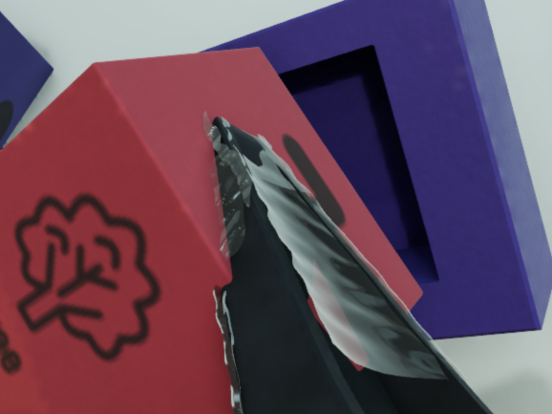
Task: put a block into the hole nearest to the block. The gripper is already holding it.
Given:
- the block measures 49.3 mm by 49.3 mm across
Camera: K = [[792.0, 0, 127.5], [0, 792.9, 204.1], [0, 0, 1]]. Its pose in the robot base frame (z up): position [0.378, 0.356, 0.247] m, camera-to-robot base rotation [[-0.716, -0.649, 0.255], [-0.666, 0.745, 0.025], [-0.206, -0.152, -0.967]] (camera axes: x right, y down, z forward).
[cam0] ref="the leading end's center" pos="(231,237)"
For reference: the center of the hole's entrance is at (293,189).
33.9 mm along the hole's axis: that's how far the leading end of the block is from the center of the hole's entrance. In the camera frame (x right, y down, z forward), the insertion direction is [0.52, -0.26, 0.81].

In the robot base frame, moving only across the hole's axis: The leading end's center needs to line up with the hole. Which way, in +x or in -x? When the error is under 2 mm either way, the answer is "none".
none
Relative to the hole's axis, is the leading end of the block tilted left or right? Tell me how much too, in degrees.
1° right
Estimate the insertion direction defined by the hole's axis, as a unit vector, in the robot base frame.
[0.00, -0.52, -0.86]
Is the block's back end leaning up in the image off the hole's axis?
Yes
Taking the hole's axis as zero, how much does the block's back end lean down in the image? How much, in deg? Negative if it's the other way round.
-3
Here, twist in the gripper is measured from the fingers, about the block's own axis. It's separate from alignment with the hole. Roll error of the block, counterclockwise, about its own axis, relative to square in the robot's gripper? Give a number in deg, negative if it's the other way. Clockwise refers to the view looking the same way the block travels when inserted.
5
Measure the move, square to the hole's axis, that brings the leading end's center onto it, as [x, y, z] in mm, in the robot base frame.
[0.7, -0.1, 0.0]
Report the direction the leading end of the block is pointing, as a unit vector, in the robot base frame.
[-0.05, -0.49, -0.87]
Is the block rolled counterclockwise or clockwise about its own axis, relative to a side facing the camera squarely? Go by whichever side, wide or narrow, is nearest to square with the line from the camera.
Counterclockwise
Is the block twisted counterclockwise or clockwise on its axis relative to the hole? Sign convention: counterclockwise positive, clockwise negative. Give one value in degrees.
19
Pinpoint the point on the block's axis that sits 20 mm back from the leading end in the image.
(178,266)
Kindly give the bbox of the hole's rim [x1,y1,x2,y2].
[165, 44, 439, 309]
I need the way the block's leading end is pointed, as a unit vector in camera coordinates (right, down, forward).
[0.54, -0.20, 0.82]
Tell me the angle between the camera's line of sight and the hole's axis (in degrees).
25
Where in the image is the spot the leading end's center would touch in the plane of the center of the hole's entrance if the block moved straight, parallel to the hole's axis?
(295,192)
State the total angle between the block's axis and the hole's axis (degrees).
3
